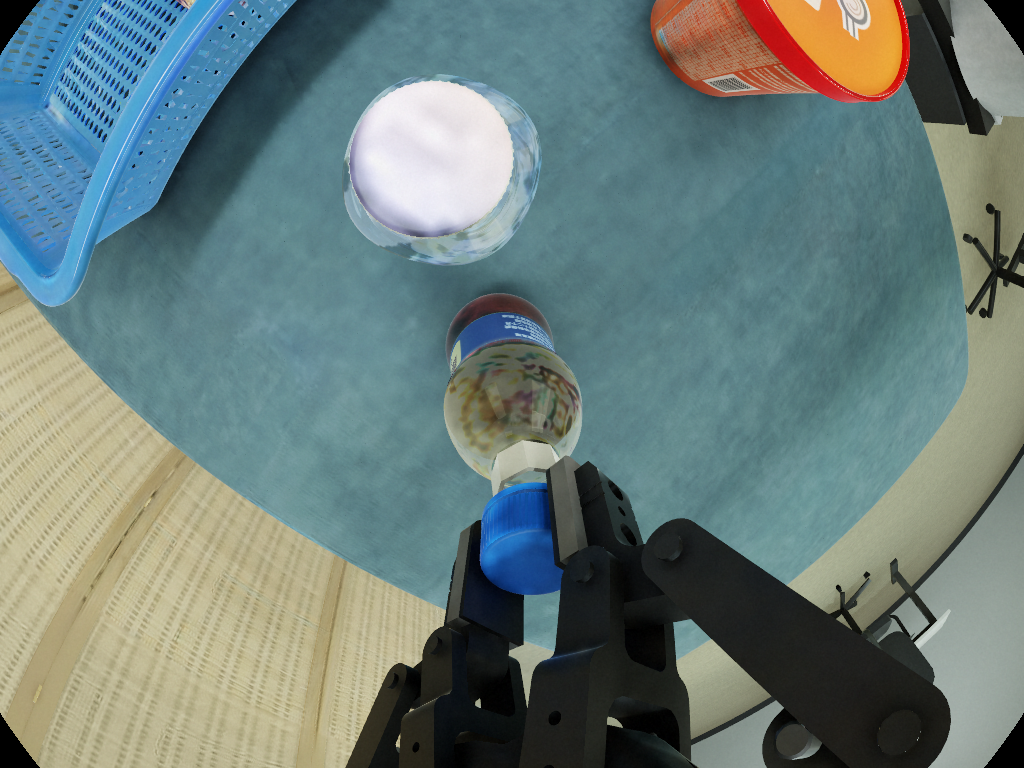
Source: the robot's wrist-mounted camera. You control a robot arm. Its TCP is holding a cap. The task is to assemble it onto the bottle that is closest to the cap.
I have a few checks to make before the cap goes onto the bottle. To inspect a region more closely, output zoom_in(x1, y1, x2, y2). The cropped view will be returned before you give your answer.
zoom_in(470, 430, 620, 580)
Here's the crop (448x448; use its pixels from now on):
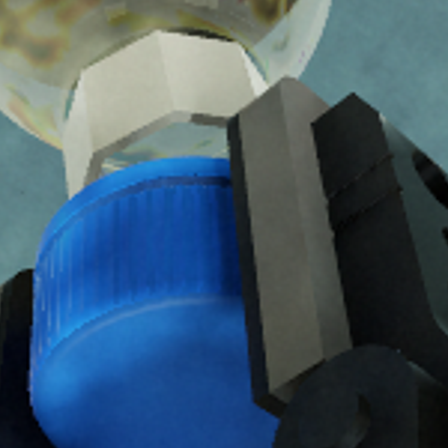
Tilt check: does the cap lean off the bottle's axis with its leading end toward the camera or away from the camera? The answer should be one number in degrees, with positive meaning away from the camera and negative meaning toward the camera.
2
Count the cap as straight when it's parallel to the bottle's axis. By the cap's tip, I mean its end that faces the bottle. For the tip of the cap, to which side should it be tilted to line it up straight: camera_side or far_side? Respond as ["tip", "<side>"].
["tip", "camera_side"]
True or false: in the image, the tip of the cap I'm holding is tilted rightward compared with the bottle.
True
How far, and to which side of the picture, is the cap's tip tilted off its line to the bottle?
6° to the right
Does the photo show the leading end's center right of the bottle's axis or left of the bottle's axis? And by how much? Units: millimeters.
left, 1.5 mm
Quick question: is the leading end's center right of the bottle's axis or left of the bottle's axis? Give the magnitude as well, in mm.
left, 1.5 mm
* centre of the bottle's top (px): [187, 201]
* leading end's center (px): [188, 271]
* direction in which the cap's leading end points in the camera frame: [0.01, -0.43, 0.90]
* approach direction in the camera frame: [-0.11, -0.44, 0.89]
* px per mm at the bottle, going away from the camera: 6.8
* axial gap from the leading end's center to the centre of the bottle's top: 11.0 mm
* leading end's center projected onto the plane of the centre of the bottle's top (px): [173, 200]
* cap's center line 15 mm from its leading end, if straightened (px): [212, 382]
